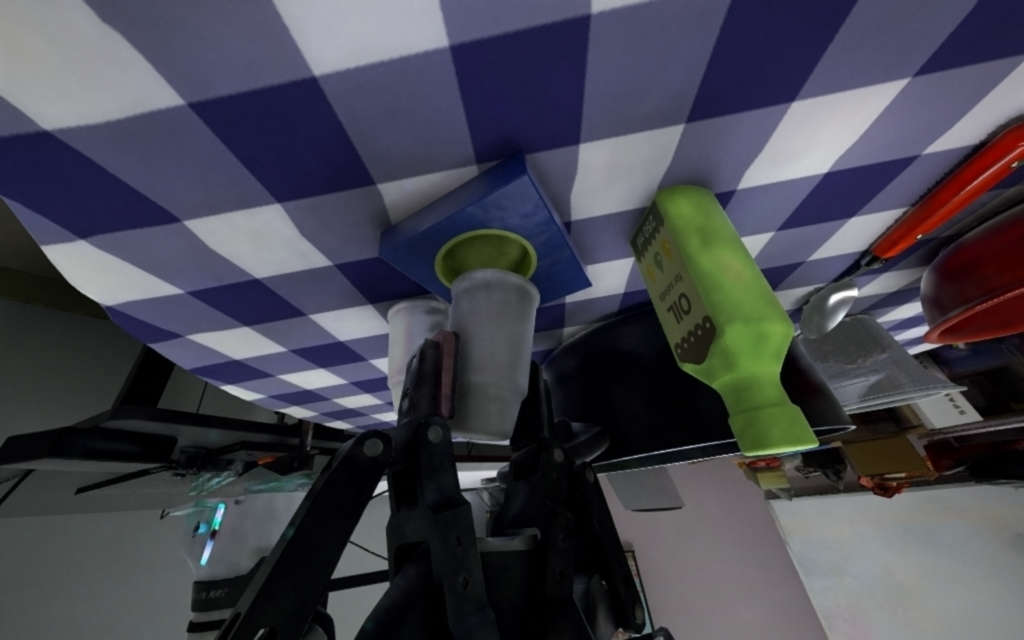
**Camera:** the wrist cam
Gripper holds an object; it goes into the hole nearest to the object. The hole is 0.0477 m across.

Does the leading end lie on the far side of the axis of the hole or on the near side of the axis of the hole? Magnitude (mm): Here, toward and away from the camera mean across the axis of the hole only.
5.6 mm to the far side

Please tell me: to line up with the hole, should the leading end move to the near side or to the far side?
near side

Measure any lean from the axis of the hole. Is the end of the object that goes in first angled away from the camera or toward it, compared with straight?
toward

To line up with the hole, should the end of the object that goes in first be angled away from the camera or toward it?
away
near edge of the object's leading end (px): (492, 268)
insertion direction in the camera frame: [-0.12, -0.86, 0.50]
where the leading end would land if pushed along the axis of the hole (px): (493, 273)
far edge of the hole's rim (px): (490, 293)
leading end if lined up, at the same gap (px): (489, 289)
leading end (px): (495, 295)
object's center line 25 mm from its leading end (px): (490, 339)
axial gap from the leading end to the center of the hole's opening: 14.2 mm
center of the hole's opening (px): (486, 267)
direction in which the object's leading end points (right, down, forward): [0.09, -0.88, 0.46]
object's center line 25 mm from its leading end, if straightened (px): (500, 337)
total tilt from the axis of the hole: 12 degrees
